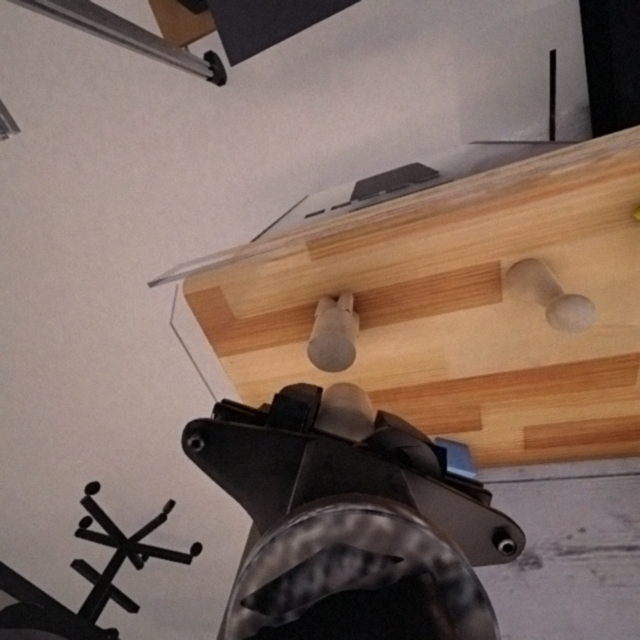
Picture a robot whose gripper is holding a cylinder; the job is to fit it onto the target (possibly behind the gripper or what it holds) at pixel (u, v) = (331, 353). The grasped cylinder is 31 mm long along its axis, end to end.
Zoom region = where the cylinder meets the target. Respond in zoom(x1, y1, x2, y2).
zoom(230, 290, 440, 500)
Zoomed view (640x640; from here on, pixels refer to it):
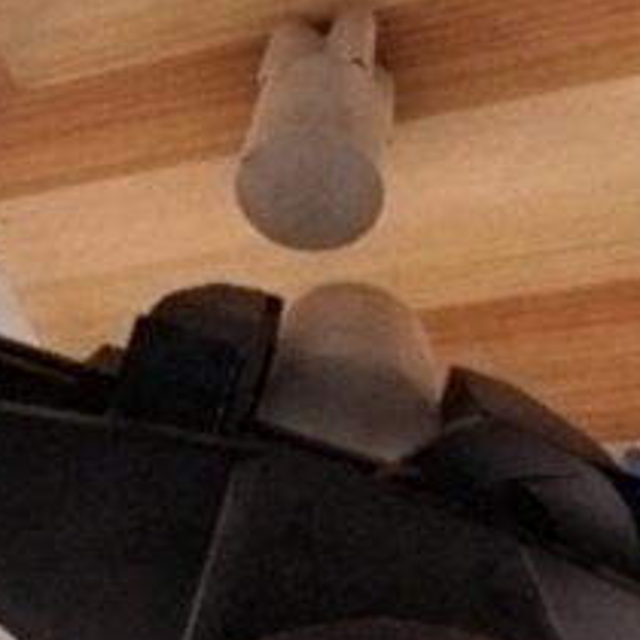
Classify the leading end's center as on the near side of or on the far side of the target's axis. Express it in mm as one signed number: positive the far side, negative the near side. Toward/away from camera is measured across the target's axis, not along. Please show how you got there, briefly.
Leading end at (350, 356), target at (308, 192)
Gap along the axis ≈ 22.5 mm
Pushed straight on, it lands at (357, 274)
Its miss has a component of 73.6 px to the far side
Scale that way ≈ 4.11 px/mm
Offset = 73.6 / 4.11 = 17.9 mm
So: 17.9
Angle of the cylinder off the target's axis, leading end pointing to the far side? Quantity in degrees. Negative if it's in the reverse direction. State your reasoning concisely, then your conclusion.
Leading end at (350, 356)
20 mm back along its center line: (345, 413)
If it were straight, that would be at (342, 447)
The difference has a component of 29.2 px to the near side
At about 4.4 px/mm, that's 29.2 / 4.4 = 6.6 mm
Its rear end leans asin(6.6 / 20) = 19° that way, so its leading end points to the far side
So: 19
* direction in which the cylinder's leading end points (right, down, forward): [0.12, -0.17, 0.98]
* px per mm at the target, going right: 5.3
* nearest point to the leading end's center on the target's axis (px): (294, 269)
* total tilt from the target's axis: 19°
